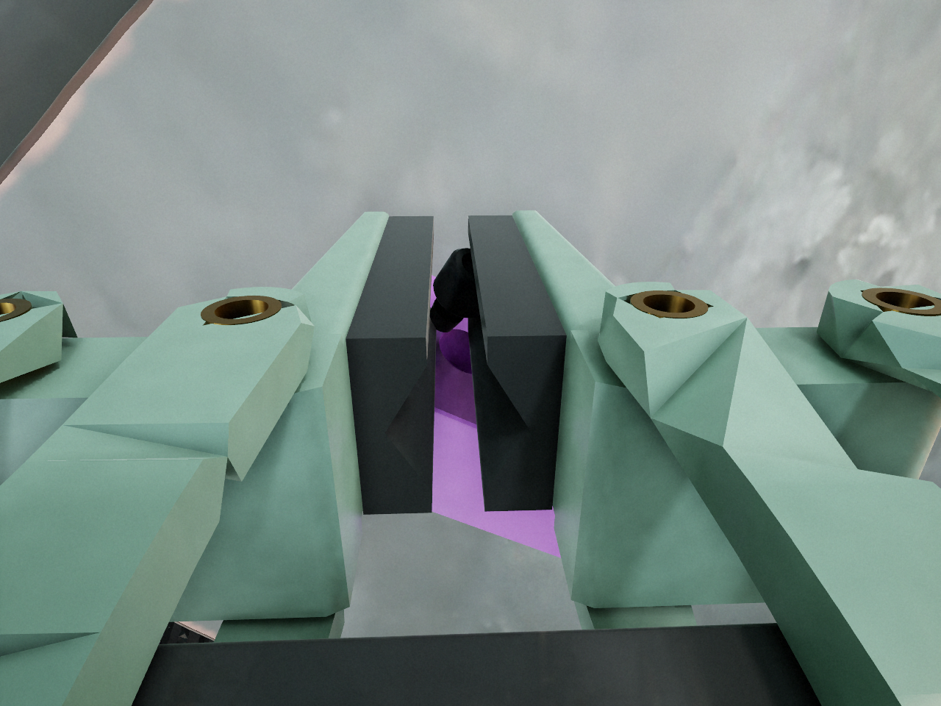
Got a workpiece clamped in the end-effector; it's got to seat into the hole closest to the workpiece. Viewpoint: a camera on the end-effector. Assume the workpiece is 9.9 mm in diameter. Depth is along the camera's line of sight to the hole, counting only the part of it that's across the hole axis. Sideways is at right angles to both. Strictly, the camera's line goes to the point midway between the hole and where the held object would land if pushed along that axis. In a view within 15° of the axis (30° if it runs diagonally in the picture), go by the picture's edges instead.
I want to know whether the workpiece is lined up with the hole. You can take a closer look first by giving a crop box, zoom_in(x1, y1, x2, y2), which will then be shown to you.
zoom_in(370, 230, 550, 410)
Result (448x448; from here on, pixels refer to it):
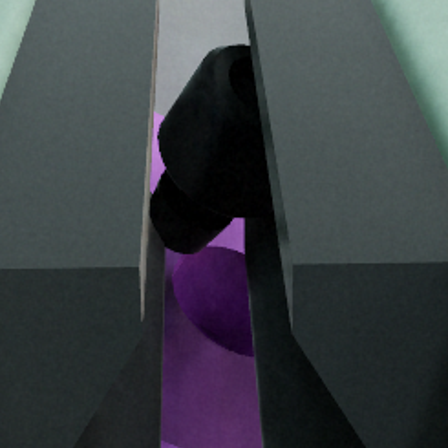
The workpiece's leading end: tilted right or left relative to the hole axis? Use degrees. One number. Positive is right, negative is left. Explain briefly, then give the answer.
Leading end at [173, 230]
10 mm back along its center line: [240, 136]
If it were straight, that would be at [236, 133]
The difference has a component of 5.2 px right
At about 14.84 px/mm, that's 5.2 / 14.84 = 0.4 mm
Its tail end leans asin(0.4 / 10) = 2° that way, so its leading end points left
=> -2
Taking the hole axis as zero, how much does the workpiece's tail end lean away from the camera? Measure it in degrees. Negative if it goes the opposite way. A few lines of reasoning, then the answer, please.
If it were straight, the workpiece would be seen about 52° from end-on
It's seen about 51° from end-on
Its tail end leans 52 - 51 = 1° toward the camera, so its leading end points away from the camera
=> -1
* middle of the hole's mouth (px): [237, 300]
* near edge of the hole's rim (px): [211, 340]
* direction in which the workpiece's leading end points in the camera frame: [-0.49, 0.60, 0.63]
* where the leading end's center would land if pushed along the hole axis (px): [153, 260]
